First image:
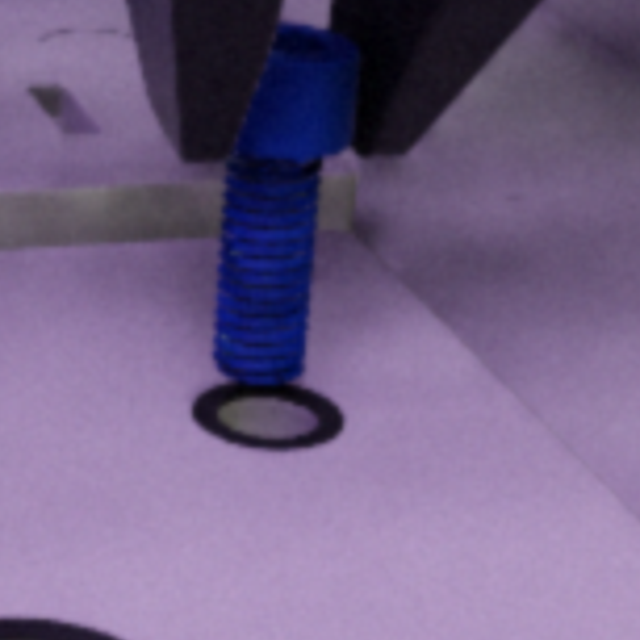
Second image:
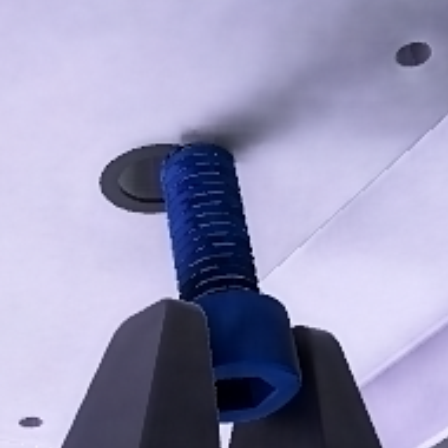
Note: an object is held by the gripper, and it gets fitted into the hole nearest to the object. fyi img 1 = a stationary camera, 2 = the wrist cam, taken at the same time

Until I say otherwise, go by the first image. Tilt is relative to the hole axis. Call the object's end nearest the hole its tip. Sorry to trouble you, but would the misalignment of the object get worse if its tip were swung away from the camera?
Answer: No

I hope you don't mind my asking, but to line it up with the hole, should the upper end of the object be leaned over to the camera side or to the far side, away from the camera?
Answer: Camera side

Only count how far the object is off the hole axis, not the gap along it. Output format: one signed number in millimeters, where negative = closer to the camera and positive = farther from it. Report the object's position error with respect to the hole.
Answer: 6.1

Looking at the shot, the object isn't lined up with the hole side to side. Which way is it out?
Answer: Left
